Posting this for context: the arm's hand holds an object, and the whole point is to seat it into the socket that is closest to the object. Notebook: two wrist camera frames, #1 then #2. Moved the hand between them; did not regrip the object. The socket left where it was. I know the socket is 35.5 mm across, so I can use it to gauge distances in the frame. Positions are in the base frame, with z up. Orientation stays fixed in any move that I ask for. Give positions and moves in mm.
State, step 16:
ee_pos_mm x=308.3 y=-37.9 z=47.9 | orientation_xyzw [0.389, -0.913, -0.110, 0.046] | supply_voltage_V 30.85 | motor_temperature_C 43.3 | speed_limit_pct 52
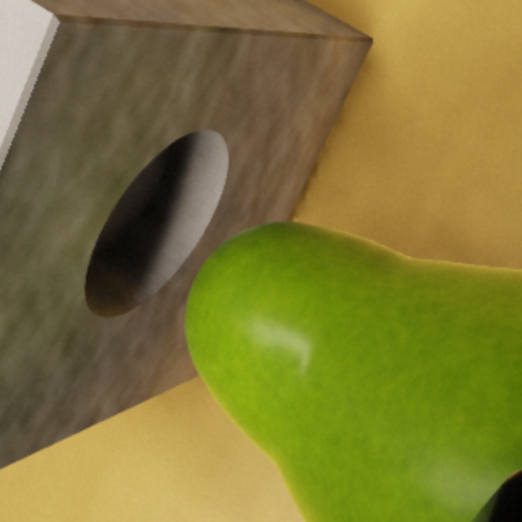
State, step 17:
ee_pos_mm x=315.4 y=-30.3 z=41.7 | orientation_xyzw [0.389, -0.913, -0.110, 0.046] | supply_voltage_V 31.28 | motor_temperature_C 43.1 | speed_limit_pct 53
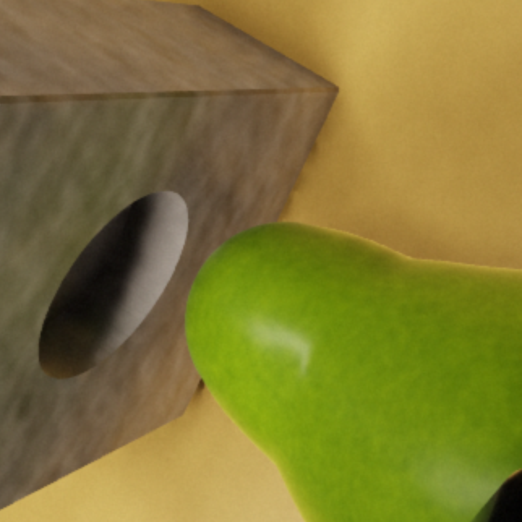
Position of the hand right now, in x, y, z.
x=315.4 y=-30.3 z=41.7
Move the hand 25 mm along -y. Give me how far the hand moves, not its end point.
x=0.0 y=-25.0 z=0.0
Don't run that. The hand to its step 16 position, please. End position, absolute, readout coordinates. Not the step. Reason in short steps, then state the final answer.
Now at x=315.4 y=-30.3 z=41.7
Move by x=-7.1 y=-7.6 z=6.2
x: 315.4 - 7.1 = 308.3
y: -30.3 - 7.6 = -37.9
z: 41.7 + 6.2 = 47.9
=> x=308.3 y=-37.9 z=47.9
